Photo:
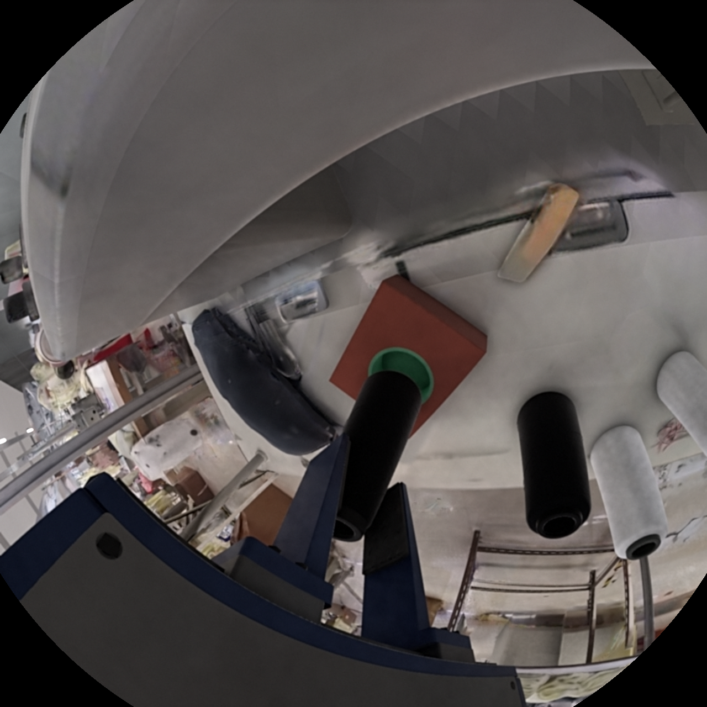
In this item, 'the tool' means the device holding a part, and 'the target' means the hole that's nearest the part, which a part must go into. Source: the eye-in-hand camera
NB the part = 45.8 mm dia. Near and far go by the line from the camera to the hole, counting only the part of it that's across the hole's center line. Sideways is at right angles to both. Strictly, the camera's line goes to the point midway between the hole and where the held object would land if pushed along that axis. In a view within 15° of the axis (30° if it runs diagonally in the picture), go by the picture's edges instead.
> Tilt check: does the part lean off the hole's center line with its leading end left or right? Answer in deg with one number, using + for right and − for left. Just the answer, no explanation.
-7
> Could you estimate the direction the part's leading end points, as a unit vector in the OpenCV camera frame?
[0.34, -0.44, 0.83]
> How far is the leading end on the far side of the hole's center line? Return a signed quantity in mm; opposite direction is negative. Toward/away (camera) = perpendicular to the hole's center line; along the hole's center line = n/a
+8
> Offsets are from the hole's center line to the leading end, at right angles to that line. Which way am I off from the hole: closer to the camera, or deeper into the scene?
Deeper into the scene.
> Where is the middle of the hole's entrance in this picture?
[399, 379]
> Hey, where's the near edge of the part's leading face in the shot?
[406, 373]
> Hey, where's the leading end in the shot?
[392, 394]
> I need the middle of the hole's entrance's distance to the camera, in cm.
21.9 cm
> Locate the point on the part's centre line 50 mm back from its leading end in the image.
[373, 439]
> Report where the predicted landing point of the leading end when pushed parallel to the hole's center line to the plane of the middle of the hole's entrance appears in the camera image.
[396, 387]
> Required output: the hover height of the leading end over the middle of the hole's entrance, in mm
10 mm
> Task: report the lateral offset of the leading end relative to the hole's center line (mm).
8 mm
